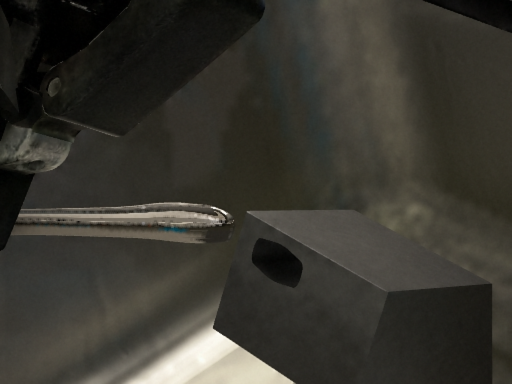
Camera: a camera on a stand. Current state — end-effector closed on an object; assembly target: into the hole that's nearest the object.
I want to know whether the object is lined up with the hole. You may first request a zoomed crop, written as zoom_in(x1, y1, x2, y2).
zoom_in(10, 70, 320, 380)
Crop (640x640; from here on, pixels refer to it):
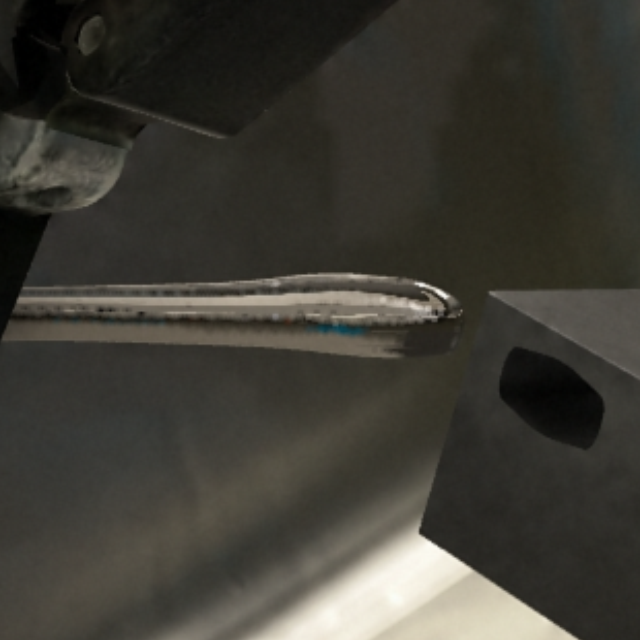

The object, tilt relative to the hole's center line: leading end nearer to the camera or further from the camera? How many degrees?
1° further

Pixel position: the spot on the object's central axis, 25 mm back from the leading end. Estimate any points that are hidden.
[336, 314]

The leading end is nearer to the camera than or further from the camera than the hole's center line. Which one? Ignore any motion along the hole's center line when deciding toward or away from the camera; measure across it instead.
Further

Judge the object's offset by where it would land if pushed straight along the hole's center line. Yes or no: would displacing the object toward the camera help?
Yes

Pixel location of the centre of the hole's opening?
[550, 397]

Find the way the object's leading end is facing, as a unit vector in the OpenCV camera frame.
[0.68, 0.02, 0.73]

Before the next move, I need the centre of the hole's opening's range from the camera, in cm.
50.1 cm

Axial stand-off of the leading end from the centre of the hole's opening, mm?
20 mm

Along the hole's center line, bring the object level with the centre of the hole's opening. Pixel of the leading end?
[530, 313]

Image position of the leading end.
[446, 315]

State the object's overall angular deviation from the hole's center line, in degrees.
1
